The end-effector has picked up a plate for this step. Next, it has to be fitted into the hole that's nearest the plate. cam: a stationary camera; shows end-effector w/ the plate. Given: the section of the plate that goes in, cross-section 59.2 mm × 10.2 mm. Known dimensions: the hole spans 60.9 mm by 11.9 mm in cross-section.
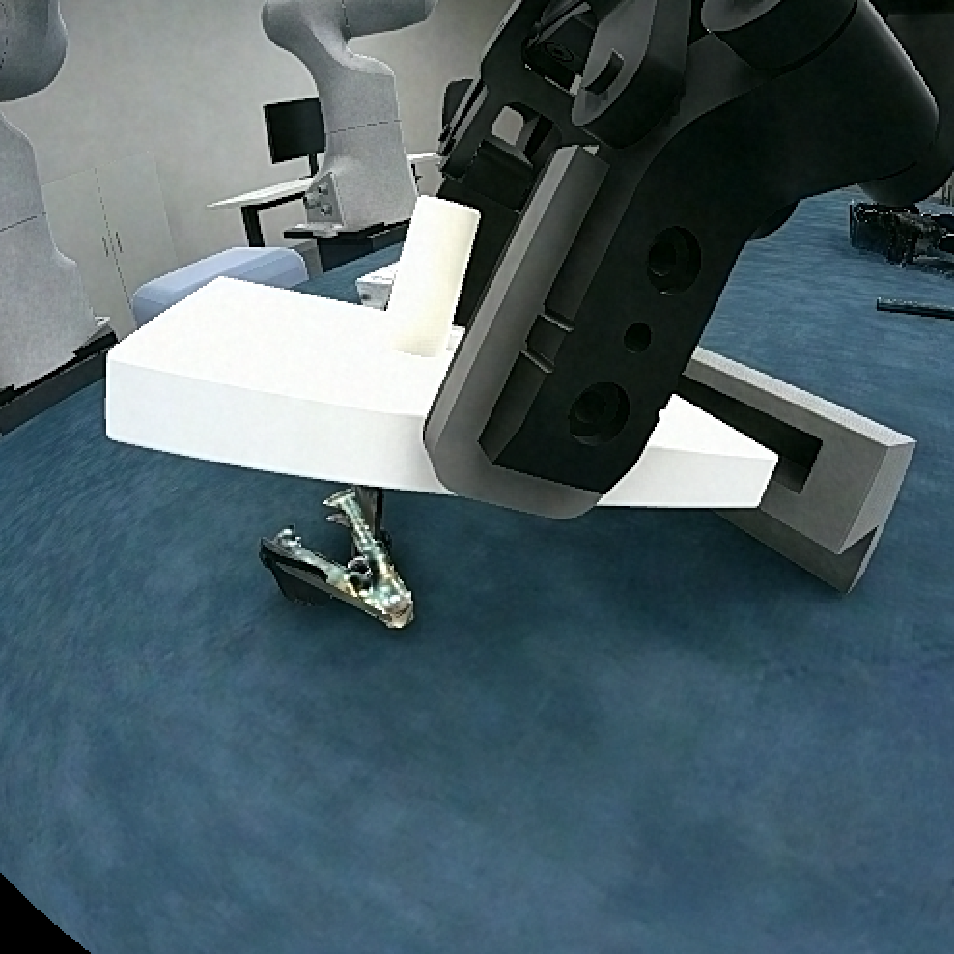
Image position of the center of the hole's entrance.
[698, 410]

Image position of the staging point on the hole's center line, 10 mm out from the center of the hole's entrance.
[673, 408]

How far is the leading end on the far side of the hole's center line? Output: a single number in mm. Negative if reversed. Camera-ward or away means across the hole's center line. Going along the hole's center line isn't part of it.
+1

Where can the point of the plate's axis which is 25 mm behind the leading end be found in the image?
[580, 406]

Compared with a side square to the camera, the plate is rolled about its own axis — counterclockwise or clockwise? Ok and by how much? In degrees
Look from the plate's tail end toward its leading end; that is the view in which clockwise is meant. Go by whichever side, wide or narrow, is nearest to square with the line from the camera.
16.6° clockwise

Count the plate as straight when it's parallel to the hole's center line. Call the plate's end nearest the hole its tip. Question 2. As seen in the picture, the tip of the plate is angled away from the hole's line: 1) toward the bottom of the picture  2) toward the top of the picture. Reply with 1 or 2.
1

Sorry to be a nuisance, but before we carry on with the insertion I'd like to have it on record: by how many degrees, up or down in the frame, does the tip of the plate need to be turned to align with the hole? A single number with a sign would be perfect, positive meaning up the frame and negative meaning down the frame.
+4.5°

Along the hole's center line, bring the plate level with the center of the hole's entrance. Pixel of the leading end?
[695, 421]

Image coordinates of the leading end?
[677, 421]

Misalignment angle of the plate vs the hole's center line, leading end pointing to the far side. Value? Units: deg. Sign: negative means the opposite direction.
-13.6

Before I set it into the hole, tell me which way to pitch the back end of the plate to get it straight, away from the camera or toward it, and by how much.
Toward the camera by 13.6°

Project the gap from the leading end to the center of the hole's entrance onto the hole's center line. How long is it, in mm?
7 mm

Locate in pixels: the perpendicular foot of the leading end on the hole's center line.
[680, 409]

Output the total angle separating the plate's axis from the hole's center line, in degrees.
14.3
